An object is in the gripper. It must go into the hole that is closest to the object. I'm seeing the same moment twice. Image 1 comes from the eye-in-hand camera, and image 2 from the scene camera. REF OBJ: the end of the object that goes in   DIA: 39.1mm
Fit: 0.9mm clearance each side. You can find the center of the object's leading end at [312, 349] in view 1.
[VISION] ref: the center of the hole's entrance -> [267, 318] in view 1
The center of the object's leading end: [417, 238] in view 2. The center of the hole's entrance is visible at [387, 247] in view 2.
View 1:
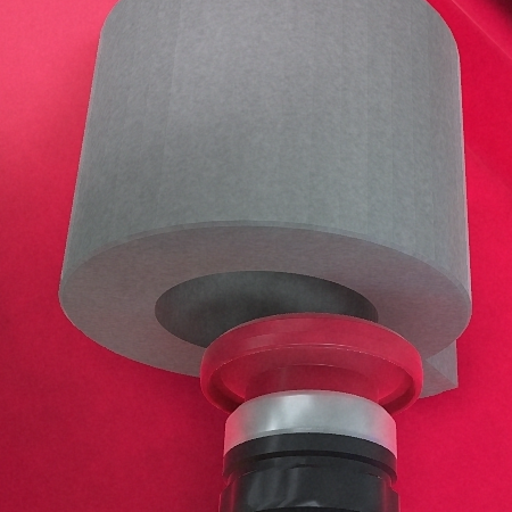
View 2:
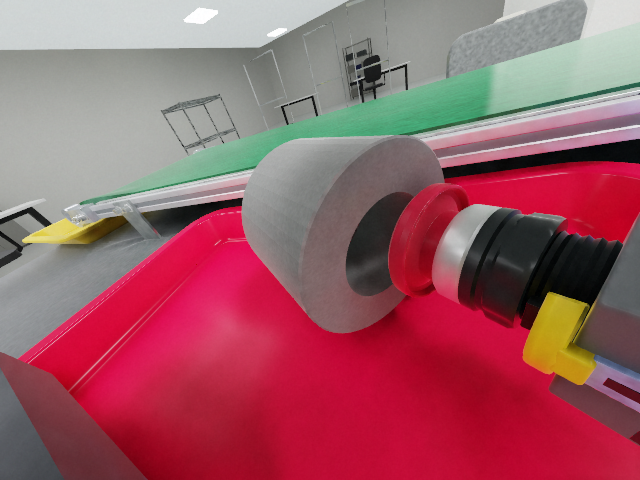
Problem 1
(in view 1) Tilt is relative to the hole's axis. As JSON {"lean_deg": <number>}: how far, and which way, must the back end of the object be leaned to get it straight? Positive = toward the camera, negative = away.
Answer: {"lean_deg": -3.5}
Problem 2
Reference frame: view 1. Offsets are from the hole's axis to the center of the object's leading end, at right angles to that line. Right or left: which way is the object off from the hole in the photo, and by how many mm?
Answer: Right, 8 mm
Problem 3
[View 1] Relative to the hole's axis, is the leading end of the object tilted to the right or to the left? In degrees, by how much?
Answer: left, 0.6°
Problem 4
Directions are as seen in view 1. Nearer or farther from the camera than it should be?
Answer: nearer
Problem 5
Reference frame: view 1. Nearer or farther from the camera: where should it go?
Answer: farther
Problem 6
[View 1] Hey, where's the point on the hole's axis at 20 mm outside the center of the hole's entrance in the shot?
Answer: [261, 425]
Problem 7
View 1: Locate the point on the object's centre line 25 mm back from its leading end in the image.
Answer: [309, 487]
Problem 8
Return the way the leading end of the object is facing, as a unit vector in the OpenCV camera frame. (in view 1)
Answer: [0.00, -0.84, 0.55]
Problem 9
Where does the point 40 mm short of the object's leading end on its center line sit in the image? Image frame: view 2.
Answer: [591, 292]
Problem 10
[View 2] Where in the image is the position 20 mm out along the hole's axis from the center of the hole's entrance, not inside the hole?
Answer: [441, 272]
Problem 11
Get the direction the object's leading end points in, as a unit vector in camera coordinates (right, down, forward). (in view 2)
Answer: [-0.56, -0.29, 0.78]
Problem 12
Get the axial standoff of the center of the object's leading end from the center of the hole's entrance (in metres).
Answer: 0.006 m
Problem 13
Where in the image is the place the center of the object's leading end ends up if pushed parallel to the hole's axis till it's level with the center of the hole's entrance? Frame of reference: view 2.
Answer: [402, 232]
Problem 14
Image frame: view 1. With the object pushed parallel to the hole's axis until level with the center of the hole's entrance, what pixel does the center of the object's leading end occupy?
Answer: [313, 315]
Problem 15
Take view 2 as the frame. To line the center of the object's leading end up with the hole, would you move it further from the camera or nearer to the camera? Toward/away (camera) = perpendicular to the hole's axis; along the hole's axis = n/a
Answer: nearer
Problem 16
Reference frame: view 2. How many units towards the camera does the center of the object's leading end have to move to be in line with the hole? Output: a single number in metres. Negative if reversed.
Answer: 0.005
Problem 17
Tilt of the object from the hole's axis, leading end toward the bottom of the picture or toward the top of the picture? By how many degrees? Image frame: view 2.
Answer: down, 2.9°
